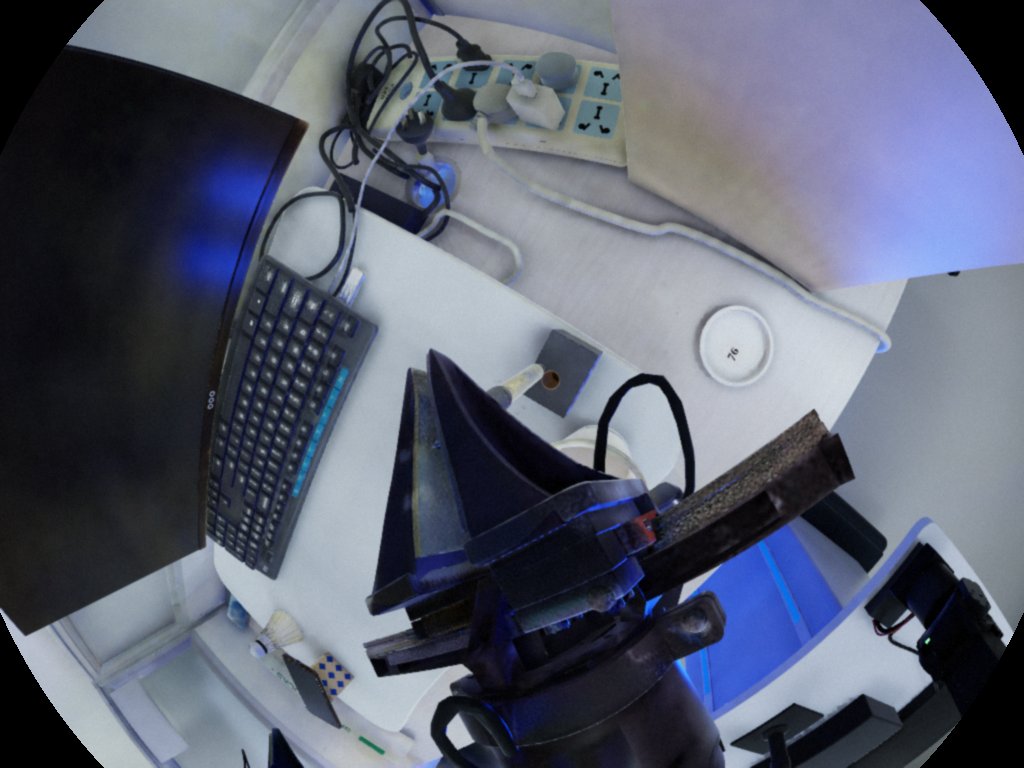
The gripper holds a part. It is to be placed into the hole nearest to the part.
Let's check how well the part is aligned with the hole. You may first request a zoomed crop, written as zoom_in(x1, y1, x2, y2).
zoom_in(490, 290, 590, 390)
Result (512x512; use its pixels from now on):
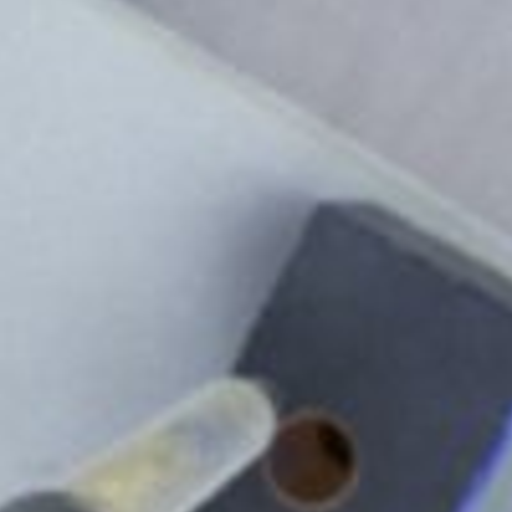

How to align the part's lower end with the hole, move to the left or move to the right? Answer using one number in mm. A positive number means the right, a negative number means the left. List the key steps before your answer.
Leading end at [254, 404], hole at [310, 460]
Gap along the axis ≈ 8.5 mm
Pushed straight in, it lands at [270, 397]
Its miss has a component of 40.8 px to the left
Scale that way ≈ 7.93 px/mm
Offset = 40.8 / 7.93 = 5.1 mm
Final answer: 5.1

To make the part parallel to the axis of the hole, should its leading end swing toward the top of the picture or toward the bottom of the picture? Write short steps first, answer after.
Leading end at [254, 404]
50 mm back along its center line: [143, 485]
If it were straight, that would be at [132, 457]
The difference has a component of 28.5 px toward the bottom of the picture
At about 10.43 px/mm, that's 28.5 / 10.43 = 2.7 mm
Its back end leans asin(2.7 / 50) = 3° that way, so its leading end points toward the top of the picture
Final answer: down

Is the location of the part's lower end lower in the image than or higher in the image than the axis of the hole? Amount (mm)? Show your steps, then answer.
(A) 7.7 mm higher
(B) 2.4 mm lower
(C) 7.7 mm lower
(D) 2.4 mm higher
Leading end at [254, 404], hole at [310, 460]
Gap along the axis ≈ 8.5 mm
Pushed straight in, it lands at [270, 397]
Its miss has a component of 62.3 px toward the top of the picture
Scale that way ≈ 8.07 px/mm
Offset = 62.3 / 8.07 = 7.7 mm
Final answer: A

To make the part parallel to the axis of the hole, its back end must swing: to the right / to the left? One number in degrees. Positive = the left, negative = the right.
1

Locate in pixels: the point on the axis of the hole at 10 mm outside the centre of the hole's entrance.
[293, 471]

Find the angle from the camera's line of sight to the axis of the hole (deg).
14 degrees

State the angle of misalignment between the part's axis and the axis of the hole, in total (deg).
3 degrees
